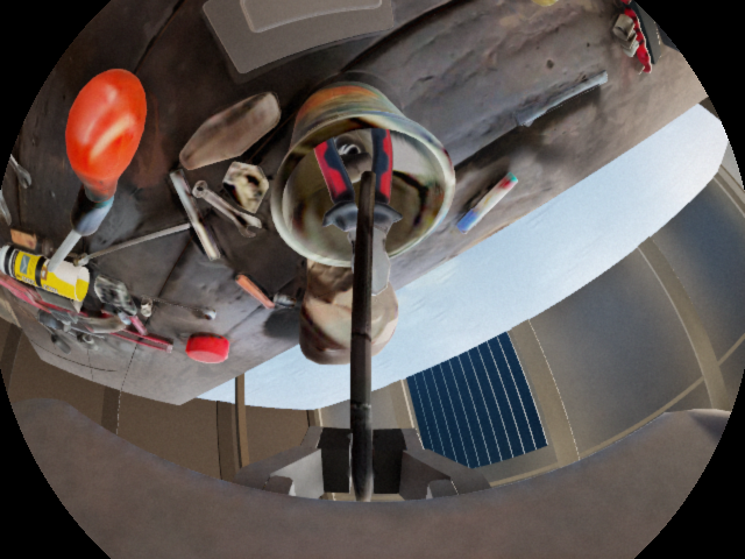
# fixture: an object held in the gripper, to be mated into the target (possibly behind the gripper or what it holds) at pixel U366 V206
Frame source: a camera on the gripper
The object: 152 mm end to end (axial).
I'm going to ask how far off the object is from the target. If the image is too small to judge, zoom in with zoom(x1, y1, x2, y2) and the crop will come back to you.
zoom(130, 0, 570, 440)
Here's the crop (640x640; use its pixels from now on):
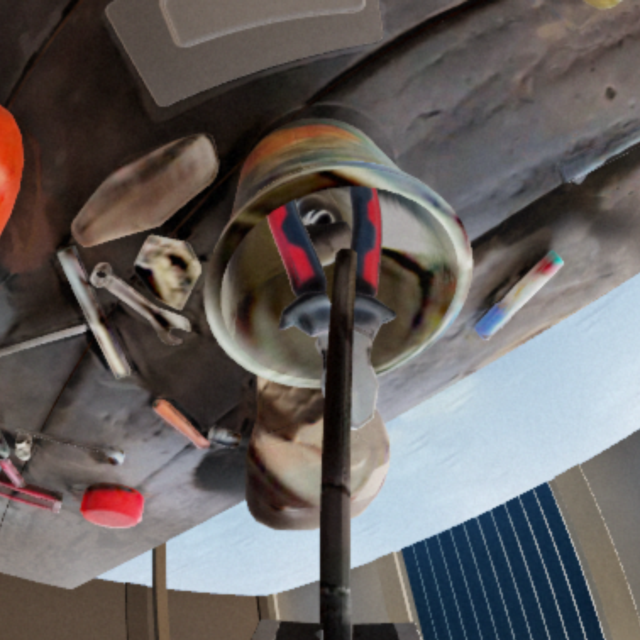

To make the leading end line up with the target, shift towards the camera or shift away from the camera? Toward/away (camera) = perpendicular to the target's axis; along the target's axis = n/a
Away

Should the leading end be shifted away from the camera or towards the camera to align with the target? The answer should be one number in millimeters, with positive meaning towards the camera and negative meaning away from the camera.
-22

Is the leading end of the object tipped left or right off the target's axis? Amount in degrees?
Right, 14°

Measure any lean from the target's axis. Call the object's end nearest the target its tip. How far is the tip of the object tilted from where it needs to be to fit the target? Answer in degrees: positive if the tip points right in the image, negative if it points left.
+14°

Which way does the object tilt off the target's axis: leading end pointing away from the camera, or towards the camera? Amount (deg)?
Towards, 10°

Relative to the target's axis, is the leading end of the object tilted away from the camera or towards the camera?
Towards
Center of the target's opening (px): [343, 299]
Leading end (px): [346, 255]
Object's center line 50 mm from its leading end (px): [342, 381]
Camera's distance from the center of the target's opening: 15.5 cm
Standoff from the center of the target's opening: 4 mm
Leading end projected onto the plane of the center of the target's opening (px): [344, 250]
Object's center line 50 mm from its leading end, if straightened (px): [380, 356]
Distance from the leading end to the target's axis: 23 mm
